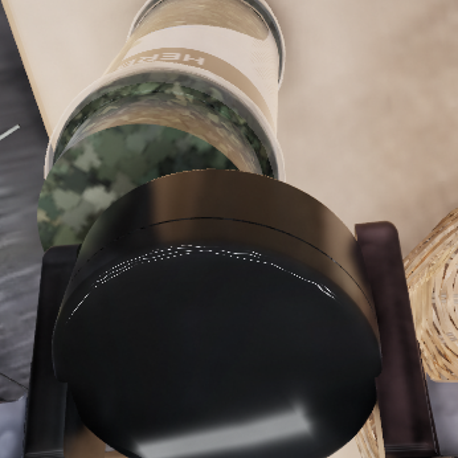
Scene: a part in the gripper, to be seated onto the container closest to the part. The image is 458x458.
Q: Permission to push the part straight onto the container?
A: Not yet. Tilt the part's rear end 2° to the left and 7° toward the viewer, pivoting on its leading end. Move the part 14.9 mm to the left and 2.5 mm toward the viewer. Then push it straight on.
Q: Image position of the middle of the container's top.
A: [147, 230]
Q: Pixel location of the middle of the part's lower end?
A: [220, 294]
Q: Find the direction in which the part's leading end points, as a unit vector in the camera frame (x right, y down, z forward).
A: [0.12, -0.54, 0.83]
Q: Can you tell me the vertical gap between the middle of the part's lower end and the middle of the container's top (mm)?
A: 11.3 mm
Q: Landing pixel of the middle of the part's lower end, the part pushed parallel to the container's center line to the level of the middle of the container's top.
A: [225, 260]
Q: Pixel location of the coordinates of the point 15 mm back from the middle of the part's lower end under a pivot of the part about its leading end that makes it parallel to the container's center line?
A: [213, 347]
